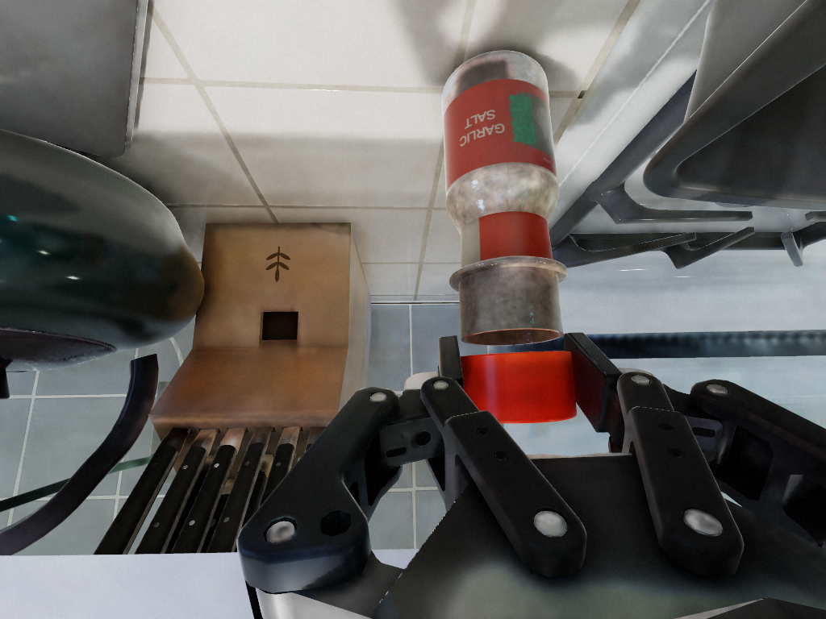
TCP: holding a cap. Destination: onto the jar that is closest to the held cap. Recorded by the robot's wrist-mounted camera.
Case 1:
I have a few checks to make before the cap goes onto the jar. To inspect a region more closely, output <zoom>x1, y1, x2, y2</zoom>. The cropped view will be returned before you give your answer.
<zoom>370, 260, 590, 480</zoom>
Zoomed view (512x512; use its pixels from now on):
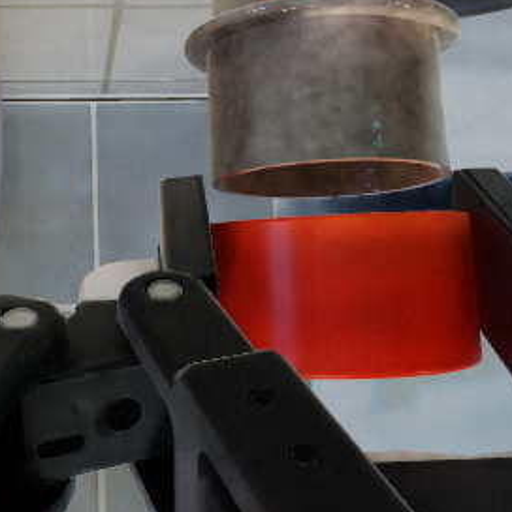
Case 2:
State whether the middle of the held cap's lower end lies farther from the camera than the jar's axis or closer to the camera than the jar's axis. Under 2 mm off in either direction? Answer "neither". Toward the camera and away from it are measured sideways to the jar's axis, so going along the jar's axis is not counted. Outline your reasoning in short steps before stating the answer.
Leading end at [331, 219], jar at [329, 180]
Gap along the axis ≈ 5.5 mm
Pushed straight on, it lands at [329, 186]
Its miss has a component of 5.7 px farther from the camera
Scale that way ≈ 0.98 px/mm
Offset = 5.7 / 0.98 = 5.8 mm
So: Farther
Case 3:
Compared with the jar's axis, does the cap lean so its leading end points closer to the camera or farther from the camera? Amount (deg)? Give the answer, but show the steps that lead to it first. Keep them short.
If it were straight, the cap would be seen about 83° from end-on
It's seen about 88° from end-on
Its tail end leans 88 - 83 = 5° farther from the camera, so its leading end points closer to the camera
So: Closer, 5°
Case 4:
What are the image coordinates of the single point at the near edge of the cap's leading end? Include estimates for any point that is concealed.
[331, 214]
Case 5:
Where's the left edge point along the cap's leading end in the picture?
[203, 225]
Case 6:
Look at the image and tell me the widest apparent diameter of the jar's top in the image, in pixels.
240 px
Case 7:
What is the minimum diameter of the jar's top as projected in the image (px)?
38 px
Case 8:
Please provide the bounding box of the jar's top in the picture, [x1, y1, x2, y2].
[211, 158, 451, 198]
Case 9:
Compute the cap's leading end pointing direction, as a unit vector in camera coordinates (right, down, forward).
[-0.04, -0.99, 0.15]
